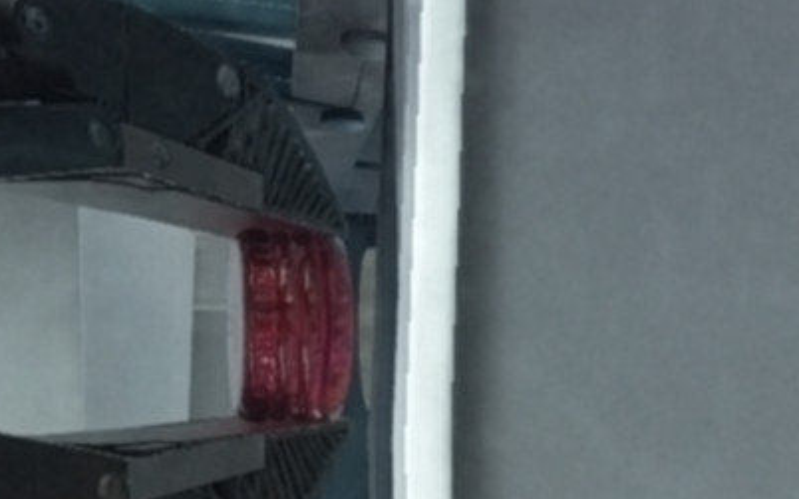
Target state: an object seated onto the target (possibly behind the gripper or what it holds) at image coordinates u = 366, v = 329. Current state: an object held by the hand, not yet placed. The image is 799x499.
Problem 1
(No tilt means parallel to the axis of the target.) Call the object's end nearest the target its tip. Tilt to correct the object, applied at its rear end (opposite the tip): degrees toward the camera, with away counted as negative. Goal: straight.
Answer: -7°
